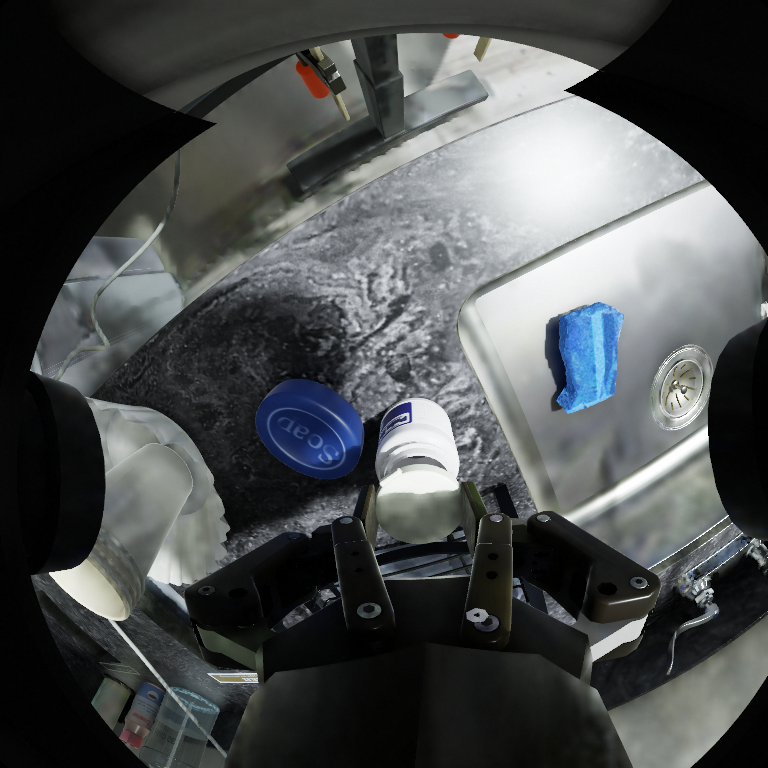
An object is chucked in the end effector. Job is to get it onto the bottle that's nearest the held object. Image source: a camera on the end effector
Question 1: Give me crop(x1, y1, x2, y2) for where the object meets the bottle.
crop(340, 420, 500, 580)
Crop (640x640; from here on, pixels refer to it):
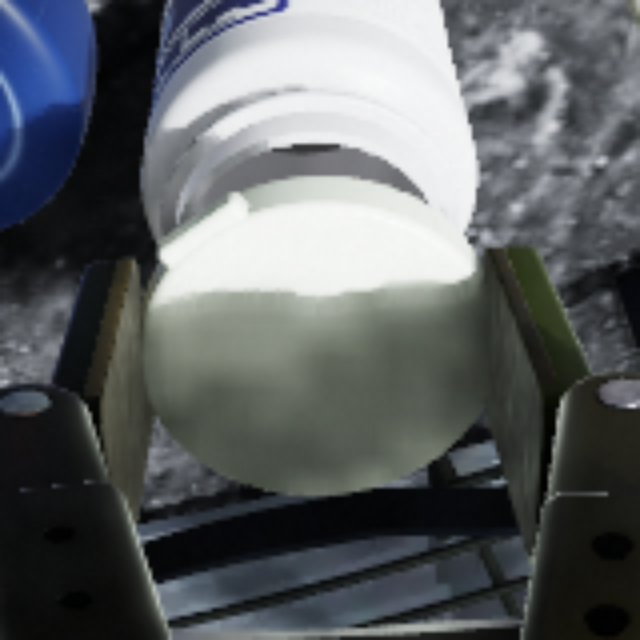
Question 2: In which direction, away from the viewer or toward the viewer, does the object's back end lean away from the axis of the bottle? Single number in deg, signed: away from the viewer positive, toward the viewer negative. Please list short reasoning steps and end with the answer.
Leading end at [318, 327]
10 mm back along its center line: [319, 374]
If it were straight, that would be at [320, 379]
The difference has a component of 4.6 px toward the viewer
At about 6.38 px/mm, that's 4.6 / 6.38 = 0.7 mm
Its back end leans asin(0.7 / 10) = 4° that way, so its leading end points away from the viewer
Answer: -4
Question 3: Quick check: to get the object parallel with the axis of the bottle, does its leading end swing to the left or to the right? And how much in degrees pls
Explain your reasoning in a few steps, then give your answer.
Leading end at [318, 327]
10 mm back along its center line: [319, 374]
If it were straight, that would be at [320, 379]
The difference has a component of 1.1 px to the left
At about 8.54 px/mm, that's 1.1 / 8.54 = 0.1 mm
Its back end leans asin(0.1 / 10) = 1° that way, so its leading end points to the right
Answer: Left, 1°
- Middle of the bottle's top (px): [312, 250]
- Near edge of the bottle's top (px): [305, 131]
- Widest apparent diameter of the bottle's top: 276 px
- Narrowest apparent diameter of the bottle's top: 221 px
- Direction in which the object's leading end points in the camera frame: [0.07, -0.28, 0.96]
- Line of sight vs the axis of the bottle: 35°
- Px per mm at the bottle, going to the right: 7.5
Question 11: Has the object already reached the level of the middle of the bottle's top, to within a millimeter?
No
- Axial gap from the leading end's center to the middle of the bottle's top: 19.0 mm
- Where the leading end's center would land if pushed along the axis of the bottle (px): [313, 240]
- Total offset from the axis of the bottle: 1.7 mm
